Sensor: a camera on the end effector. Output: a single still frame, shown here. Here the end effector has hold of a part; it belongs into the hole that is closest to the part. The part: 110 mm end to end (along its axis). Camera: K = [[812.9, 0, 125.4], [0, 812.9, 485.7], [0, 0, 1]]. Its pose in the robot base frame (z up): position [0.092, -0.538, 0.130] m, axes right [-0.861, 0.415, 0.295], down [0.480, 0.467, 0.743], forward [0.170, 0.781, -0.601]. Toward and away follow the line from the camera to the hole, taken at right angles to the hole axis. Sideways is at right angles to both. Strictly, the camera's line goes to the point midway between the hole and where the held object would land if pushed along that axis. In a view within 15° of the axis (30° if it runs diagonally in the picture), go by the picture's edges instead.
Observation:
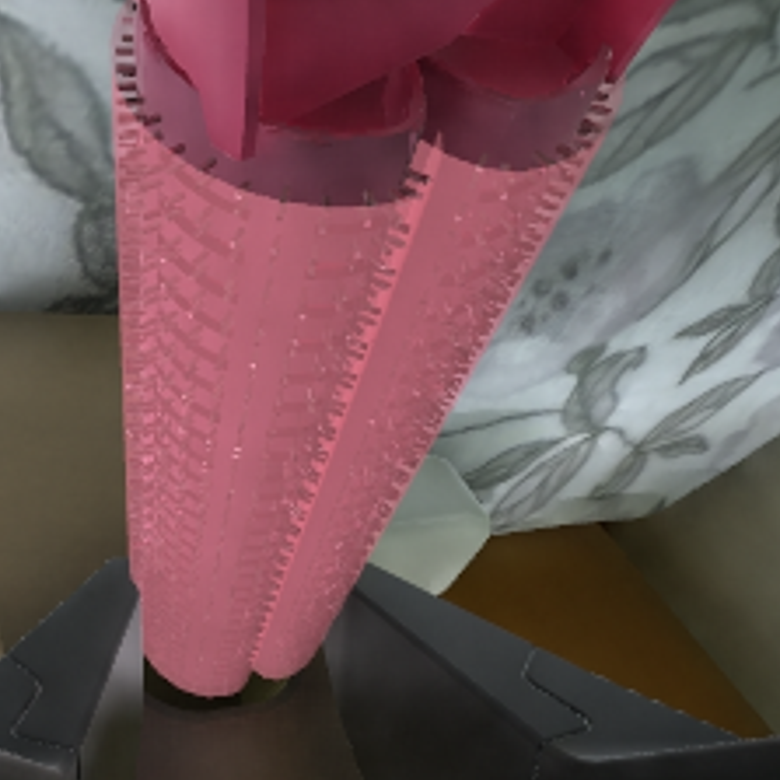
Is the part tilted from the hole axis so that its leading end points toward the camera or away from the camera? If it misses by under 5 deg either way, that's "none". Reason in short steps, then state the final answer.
If it were straight, the part would be seen about 41° from end-on
It's seen about 22° from end-on
Its rear end leans 41 - 22 = 19° toward the camera, so its leading end points away from the camera
Answer: Away
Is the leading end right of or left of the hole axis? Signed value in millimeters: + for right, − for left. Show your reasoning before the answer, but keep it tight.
Leading end at (226,608), hole at (200,628)
Gap along the axis ≈ 6.0 mm
Pushed straight in, it lands at (212,631)
Its miss has a component of 11.9 px right
Scale that way ≈ 6.85 px/mm
Offset = 11.9 / 6.85 = 1.7 mm
Answer: +1.7
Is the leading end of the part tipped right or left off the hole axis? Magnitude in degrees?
Right, 7 deg
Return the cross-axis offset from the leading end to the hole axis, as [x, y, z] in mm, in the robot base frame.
[1.2, -1.1, -0.9]
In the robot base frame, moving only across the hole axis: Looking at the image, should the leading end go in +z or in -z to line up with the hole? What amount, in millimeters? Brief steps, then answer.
Move right ≈ -1.7 mm, along [-0.51, 0.45, 0.73]
Move away from the camera ≈ -0.6 mm, along [-0.55, 0.49, -0.68]
z: -1.7 × 0.73 + -0.6 × -0.68 = -0.8 mm
Answer: -z, 0.8 mm
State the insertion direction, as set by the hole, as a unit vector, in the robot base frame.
[0.66, 0.75, 0.00]
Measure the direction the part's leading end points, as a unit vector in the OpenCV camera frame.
[0.02, 0.50, 0.86]
